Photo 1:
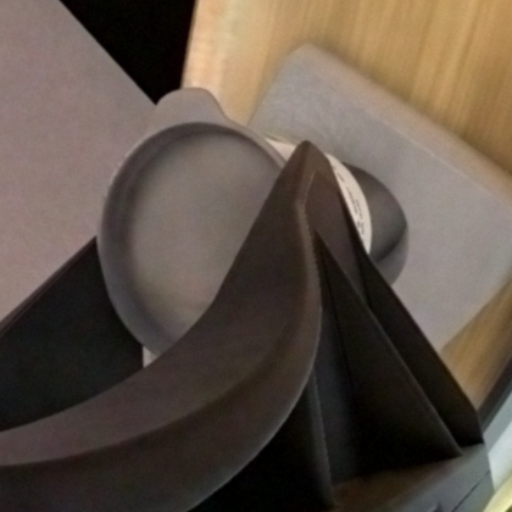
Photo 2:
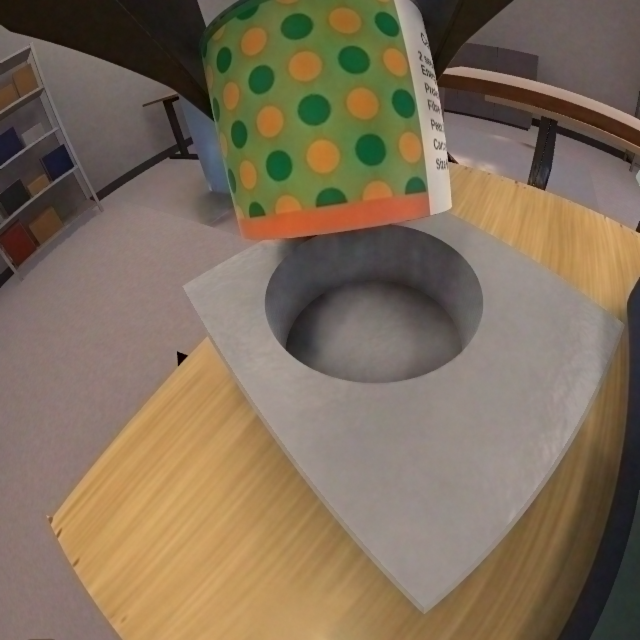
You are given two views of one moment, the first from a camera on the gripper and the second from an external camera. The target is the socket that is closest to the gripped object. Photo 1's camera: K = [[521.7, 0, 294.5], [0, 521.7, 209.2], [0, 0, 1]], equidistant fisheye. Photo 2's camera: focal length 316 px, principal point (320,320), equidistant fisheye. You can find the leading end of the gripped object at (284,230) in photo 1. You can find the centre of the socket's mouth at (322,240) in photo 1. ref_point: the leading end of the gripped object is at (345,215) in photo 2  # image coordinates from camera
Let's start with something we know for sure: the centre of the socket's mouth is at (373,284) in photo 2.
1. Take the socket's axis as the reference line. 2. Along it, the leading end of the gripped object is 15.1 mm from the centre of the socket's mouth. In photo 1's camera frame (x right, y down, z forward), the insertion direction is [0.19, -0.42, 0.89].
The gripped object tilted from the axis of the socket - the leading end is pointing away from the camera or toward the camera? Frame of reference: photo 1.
Away

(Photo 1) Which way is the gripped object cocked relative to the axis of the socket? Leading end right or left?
Right

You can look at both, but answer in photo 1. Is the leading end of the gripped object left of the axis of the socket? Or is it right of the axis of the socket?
Left

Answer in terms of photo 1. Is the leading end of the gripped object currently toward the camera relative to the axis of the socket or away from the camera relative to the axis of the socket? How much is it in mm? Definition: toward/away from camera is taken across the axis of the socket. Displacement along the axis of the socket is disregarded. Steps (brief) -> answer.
Photo 1: leading end at (284,230), socket at (322,240)
Photo 2: leading end at (345,215), socket at (373,284)
Let g be the gap along the axis, d the offset away from photo 1's camera, and s the offset to the right in photo 1
s ≈ -13.8 mm
In photo 1 it looks 0.7 mm out along the axis: 0.5 g + 0.87 d + 0.06 s = 0.7
In photo 2 it looks 20.1 mm out along the axis: 0.72 g - 0.57 d - 0.39 s = 20.1
Solving: g = 15.0 mm, d = -6.9 mm
=> Toward, 6.9 mm
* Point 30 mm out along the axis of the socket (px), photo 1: (309,285)
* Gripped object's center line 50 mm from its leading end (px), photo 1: (204,245)
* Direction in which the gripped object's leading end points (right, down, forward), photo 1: [0.38, -0.04, 0.92]
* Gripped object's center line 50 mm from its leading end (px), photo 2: (315,53)
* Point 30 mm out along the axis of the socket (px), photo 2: (371,188)
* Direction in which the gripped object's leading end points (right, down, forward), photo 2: [0.17, 0.90, 0.41]
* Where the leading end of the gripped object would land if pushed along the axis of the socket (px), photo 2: (349,255)
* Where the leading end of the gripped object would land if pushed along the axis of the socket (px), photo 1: (293,211)
